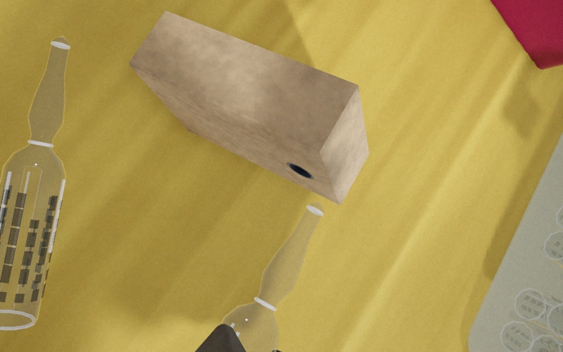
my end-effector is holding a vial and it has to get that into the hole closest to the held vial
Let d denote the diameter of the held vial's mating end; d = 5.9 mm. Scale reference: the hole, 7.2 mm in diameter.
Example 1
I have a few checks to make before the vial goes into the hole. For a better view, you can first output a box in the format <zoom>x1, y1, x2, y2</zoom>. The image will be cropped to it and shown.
<zoom>250, 140, 420, 310</zoom>
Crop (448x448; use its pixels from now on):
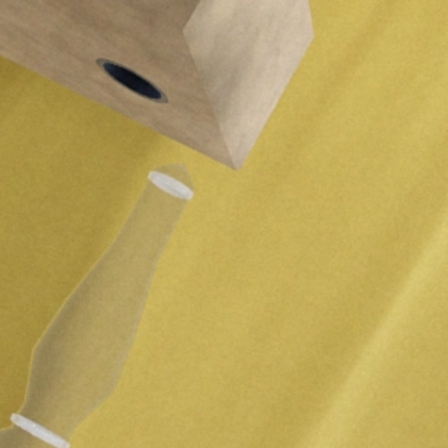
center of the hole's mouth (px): (132, 81)
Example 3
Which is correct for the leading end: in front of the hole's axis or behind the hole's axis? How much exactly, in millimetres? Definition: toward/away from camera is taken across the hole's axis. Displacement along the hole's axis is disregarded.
behind, 2.8 mm
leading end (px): (183, 161)
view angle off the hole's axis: 77 deg
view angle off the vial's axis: 79 deg
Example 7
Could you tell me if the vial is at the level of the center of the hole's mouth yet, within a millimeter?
no
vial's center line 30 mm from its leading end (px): (49, 414)
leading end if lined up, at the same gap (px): (112, 114)
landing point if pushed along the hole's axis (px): (202, 128)
